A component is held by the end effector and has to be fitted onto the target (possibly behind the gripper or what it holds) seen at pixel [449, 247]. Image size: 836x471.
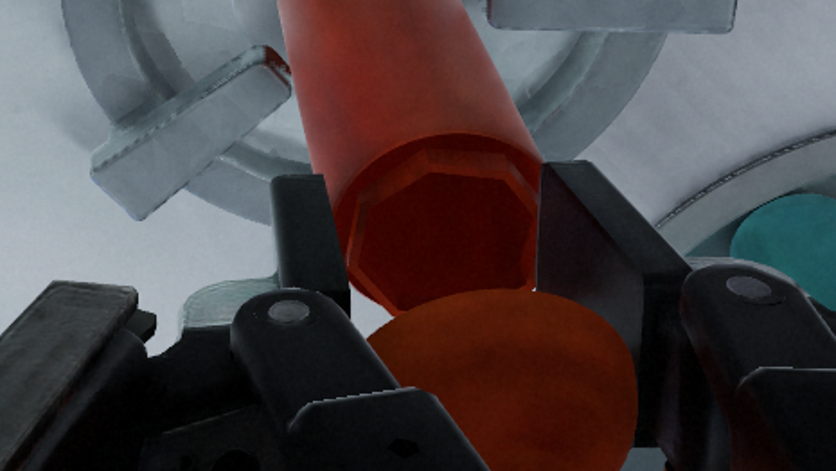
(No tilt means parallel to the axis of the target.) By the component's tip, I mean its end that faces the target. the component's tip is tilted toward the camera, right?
yes
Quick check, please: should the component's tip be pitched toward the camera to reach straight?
No
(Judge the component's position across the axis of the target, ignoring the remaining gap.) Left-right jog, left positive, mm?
-0.6 mm
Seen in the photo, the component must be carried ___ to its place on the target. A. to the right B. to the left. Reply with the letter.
A
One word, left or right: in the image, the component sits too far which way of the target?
left
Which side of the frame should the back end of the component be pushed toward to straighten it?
Left
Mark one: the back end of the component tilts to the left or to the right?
right
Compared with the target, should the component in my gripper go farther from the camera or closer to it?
It should go farther from the camera.
